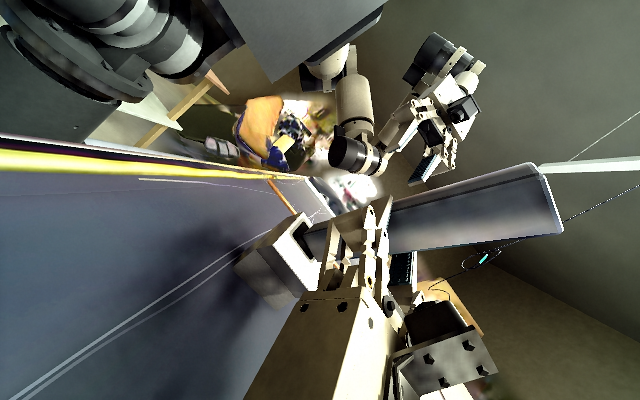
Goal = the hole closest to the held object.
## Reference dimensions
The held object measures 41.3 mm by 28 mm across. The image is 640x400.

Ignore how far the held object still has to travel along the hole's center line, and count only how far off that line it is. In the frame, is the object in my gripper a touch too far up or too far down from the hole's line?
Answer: down

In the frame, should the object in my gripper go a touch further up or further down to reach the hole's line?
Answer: up

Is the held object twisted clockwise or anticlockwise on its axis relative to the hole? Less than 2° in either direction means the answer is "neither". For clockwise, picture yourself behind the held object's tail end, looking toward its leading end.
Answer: clockwise

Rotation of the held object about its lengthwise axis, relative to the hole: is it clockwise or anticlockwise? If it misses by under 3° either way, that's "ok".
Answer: clockwise

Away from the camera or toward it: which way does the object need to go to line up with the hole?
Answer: toward

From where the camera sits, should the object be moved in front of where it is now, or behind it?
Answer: in front

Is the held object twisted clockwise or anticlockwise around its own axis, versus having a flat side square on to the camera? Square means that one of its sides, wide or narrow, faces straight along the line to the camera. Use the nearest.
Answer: anticlockwise

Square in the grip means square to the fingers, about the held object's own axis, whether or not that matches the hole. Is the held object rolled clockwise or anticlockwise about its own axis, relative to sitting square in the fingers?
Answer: clockwise

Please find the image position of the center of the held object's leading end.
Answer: (315,243)

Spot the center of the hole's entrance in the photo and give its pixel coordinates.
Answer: (307,240)

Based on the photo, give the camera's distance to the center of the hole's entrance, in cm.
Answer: 26.7 cm

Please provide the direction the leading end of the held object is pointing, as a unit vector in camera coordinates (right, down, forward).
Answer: [-0.72, 0.28, 0.64]

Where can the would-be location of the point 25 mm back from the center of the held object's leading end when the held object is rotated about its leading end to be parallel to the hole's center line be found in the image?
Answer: (330,240)

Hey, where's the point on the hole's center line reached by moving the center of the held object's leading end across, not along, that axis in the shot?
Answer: (310,239)

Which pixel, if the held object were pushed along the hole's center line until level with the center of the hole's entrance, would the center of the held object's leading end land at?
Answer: (311,244)
